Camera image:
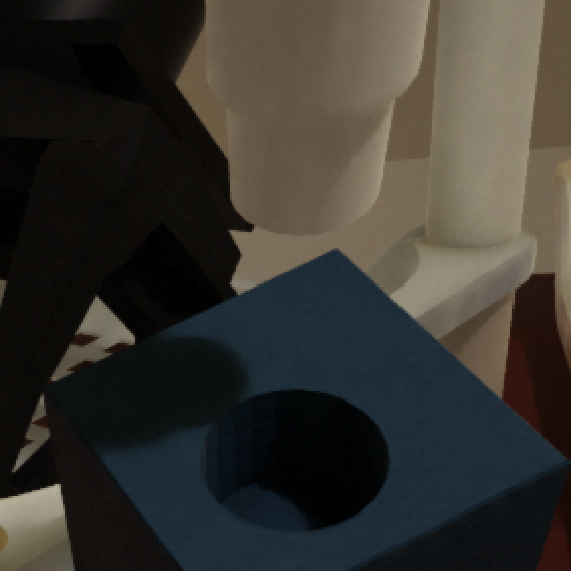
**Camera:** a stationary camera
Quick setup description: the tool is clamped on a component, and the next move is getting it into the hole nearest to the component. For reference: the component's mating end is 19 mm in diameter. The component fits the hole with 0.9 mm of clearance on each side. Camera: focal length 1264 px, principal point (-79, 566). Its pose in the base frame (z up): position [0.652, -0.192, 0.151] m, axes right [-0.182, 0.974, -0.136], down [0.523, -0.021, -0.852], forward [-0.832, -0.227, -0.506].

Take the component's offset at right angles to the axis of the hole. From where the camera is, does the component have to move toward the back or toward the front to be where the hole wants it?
front
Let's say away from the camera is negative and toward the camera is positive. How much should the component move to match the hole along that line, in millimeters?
+13.0 mm
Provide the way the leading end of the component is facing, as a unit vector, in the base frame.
[-0.41, 0.00, -0.91]
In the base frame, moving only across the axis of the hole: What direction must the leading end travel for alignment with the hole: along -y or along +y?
-y
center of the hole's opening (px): (293, 457)
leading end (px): (304, 186)
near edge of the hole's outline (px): (289, 531)
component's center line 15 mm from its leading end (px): (311, 55)
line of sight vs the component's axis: 50°
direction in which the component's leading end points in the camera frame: [0.20, 0.56, 0.80]
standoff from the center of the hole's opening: 27.6 mm
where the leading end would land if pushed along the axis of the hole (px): (294, 373)
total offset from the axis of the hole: 13.0 mm
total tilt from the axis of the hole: 1°
